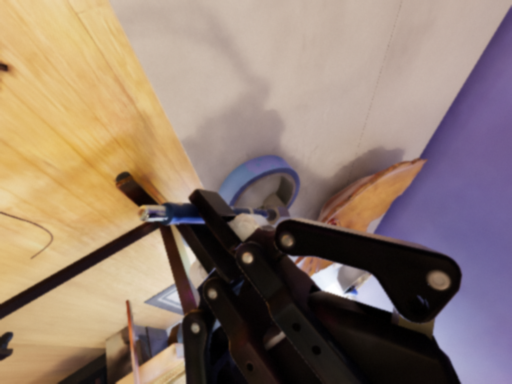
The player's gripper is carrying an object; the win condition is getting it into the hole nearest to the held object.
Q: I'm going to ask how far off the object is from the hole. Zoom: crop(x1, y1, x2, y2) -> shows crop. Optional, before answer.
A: crop(210, 160, 310, 260)
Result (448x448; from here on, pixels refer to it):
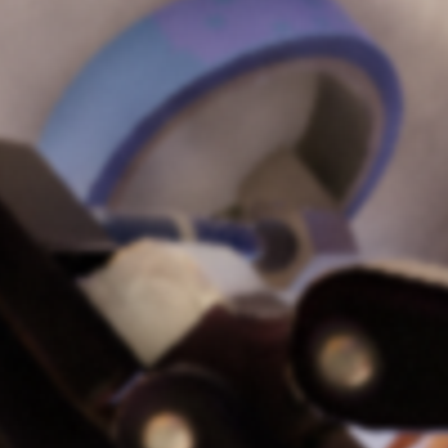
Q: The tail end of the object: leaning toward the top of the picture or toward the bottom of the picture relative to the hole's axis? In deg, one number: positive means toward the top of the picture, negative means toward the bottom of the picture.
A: 0
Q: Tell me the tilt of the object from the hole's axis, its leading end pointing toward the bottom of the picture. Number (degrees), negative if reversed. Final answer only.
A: 0
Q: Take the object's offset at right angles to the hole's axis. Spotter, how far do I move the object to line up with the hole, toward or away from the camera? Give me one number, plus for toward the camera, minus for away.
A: +2 mm
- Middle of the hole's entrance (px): [270, 245]
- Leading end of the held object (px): [260, 245]
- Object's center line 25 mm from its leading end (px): [219, 244]
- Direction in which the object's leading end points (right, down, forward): [0.39, 0.11, 0.91]
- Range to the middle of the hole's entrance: 21.4 cm
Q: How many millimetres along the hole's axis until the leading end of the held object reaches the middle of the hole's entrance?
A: Hard to tell from this far: about 0 to 5 mm. A closer look would settle it.
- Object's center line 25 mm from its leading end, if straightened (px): [219, 244]
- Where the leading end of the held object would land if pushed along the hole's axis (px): [263, 245]
